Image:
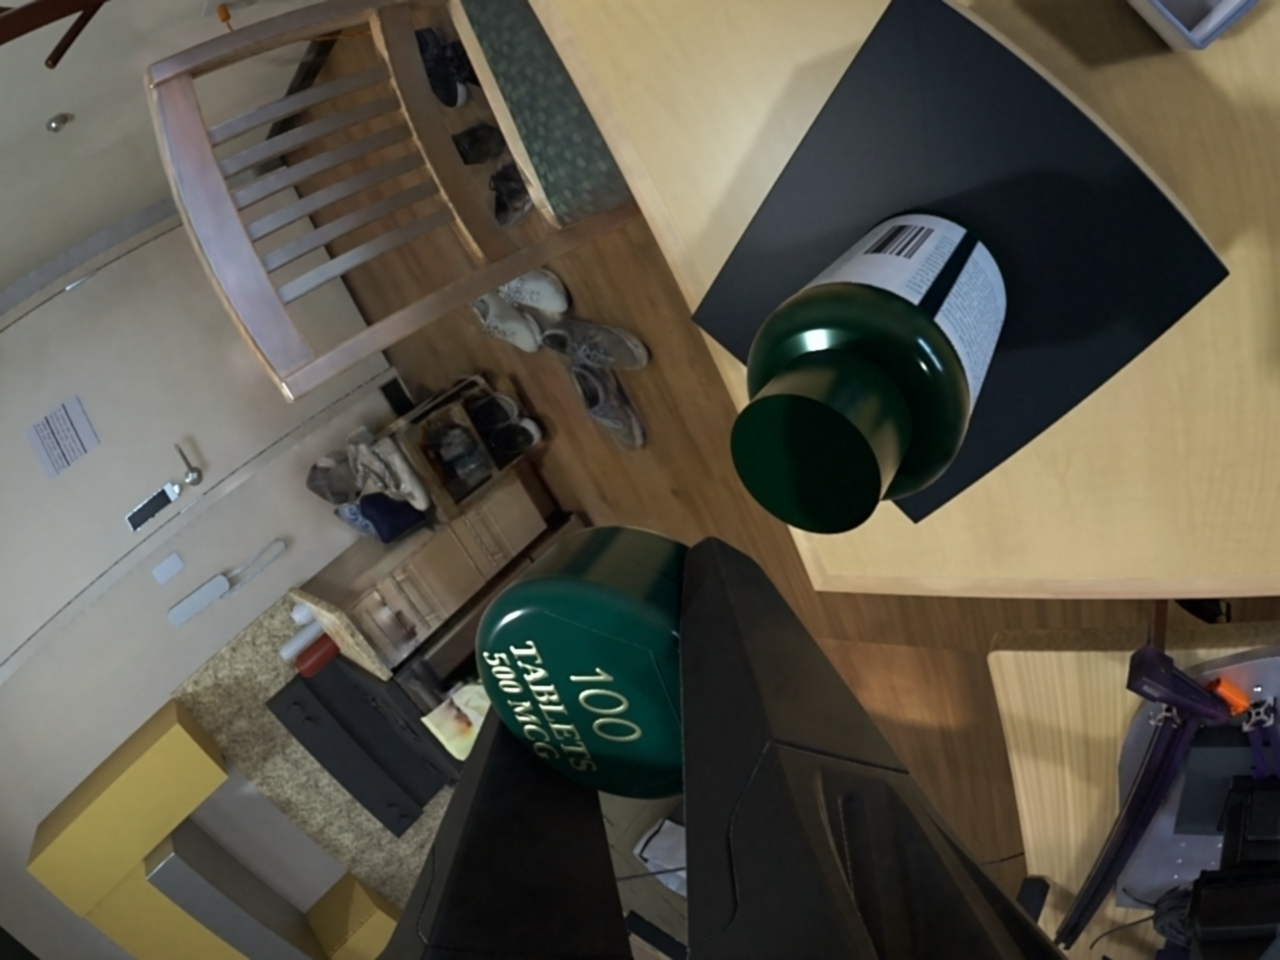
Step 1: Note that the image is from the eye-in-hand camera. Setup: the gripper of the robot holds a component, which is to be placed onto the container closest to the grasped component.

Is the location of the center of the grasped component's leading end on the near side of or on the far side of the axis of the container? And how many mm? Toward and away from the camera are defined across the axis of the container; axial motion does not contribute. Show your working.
Leading end at [641, 636], container at [802, 468]
Gap along the axis ≈ 42.3 mm
Pushed straight on, it lands at [766, 484]
Its miss has a component of 34.8 px to the far side
Scale that way ≈ 3.73 px/mm
Offset = 34.8 / 3.73 = 9.3 mm
Answer: far side, 9.3 mm
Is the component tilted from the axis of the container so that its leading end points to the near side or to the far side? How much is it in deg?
far side, 21°
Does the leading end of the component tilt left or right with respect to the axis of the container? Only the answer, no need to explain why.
left
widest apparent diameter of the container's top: 167 px
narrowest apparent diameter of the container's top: 122 px
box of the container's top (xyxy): [730, 393, 881, 534]
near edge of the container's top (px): [844, 414]
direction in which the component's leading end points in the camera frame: [0.38, -0.38, 0.84]
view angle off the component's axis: 43°
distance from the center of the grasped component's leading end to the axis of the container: 10.0 mm
